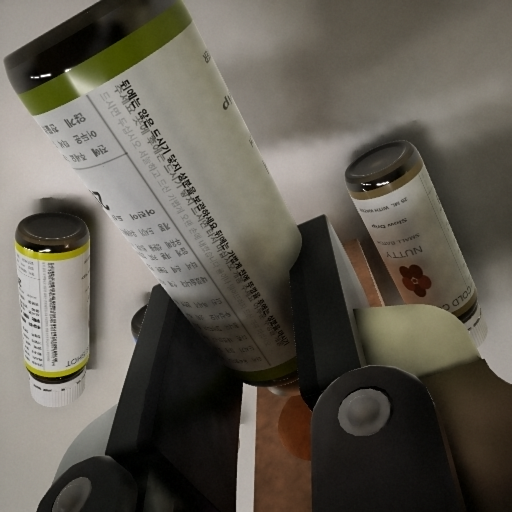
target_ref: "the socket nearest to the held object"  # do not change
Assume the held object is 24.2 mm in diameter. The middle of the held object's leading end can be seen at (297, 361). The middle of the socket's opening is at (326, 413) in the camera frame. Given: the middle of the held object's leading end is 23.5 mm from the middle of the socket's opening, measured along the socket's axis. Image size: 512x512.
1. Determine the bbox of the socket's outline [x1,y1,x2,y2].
[278, 373, 378, 461]
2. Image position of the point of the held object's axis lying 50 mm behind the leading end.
(165, 150)
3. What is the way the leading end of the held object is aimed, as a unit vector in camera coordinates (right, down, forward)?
[0.43, 0.73, 0.53]
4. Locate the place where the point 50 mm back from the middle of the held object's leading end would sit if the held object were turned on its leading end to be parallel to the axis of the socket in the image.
(173, 136)
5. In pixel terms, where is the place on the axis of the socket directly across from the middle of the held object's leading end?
(286, 341)
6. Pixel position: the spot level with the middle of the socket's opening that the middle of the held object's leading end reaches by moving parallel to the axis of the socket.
(338, 436)
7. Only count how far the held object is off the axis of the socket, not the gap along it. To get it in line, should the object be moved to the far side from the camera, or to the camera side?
To the far side from the camera, 8 mm.
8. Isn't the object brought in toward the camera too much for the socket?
Yes
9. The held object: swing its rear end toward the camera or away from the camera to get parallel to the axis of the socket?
Away
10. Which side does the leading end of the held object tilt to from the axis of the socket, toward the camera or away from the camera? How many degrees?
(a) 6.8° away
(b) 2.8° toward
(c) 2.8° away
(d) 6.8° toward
a
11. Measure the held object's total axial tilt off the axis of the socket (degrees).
7.1°
